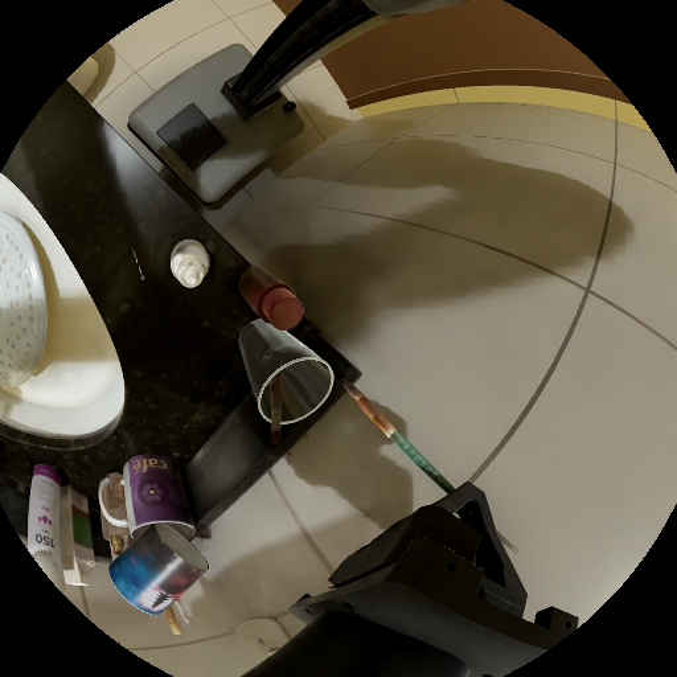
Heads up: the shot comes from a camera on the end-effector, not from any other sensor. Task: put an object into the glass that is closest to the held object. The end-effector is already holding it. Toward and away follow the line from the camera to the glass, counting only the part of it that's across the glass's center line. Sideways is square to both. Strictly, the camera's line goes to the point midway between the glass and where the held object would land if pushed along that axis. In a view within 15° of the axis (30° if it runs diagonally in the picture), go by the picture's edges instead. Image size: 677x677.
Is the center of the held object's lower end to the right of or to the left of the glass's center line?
right
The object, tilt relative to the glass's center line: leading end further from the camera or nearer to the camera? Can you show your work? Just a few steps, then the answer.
If it were straight, the object would be seen about 54° from end-on
It's seen about 59° from end-on
Its tail end leans 59 - 54 = 5° further from the camera, so its leading end points nearer to the camera
Answer: nearer
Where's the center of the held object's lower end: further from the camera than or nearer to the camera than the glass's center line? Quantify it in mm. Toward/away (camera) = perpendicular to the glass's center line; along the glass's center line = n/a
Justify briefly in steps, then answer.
Leading end at (343, 380), glass at (298, 393)
Gap along the axis ≈ 29.4 mm
Pushed straight in, it lands at (321, 358)
Its miss has a component of 12.0 px nearer to the camera
Scale that way ≈ 0.86 px/mm
Offset = 12.0 / 0.86 = 14.0 mm
Answer: 14.0 mm nearer
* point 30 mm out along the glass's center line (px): (317, 419)
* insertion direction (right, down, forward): [-0.55, -0.47, 0.69]
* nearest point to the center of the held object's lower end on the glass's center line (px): (316, 418)
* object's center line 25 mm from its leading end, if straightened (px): (366, 403)
